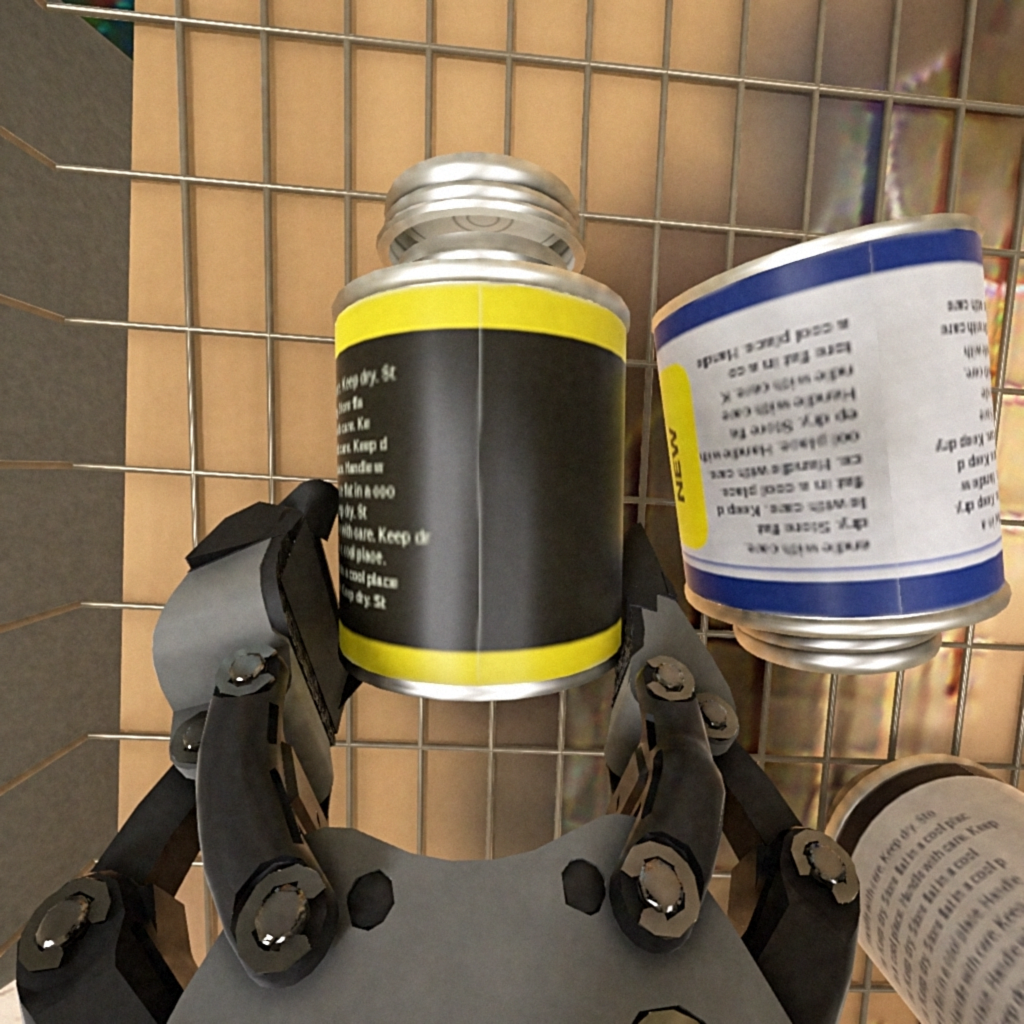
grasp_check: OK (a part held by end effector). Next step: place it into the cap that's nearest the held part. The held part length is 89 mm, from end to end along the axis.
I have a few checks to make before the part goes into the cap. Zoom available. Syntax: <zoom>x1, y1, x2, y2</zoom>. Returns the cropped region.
<zoom>130, 100, 720, 690</zoom>
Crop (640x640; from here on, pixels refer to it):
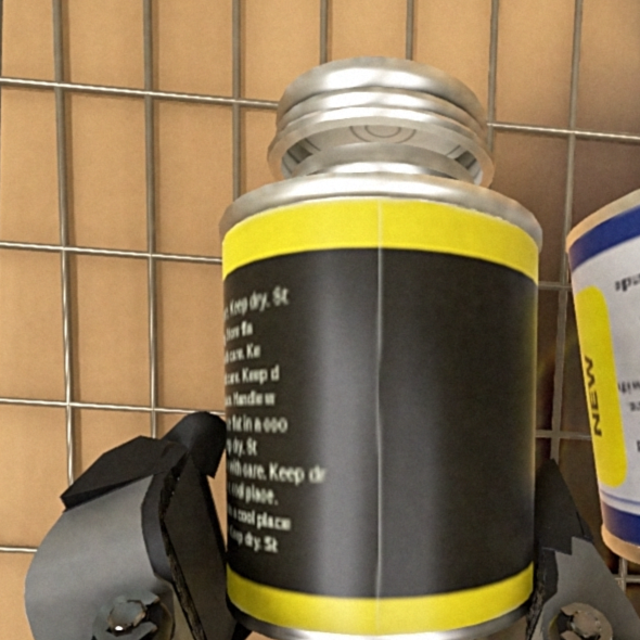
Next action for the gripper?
It's lined up and straight, so push it straight in.
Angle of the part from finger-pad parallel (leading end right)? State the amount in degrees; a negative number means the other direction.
+0.2
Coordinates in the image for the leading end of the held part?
(383, 191)
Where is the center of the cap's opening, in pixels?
(382, 178)
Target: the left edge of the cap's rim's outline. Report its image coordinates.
(281, 174)
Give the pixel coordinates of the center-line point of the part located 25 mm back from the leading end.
(383, 306)
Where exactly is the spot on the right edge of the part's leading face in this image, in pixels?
(473, 194)
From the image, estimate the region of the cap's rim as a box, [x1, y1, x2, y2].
[280, 124, 482, 215]
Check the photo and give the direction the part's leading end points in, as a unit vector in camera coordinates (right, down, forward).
[0.00, -1.00, -0.05]
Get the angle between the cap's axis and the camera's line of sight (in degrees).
67.1 degrees
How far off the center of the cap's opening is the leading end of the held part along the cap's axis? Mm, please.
2.8 mm
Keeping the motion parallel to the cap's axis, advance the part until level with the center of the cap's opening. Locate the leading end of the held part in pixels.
(383, 178)
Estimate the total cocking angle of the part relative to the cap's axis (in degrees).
1.8 degrees
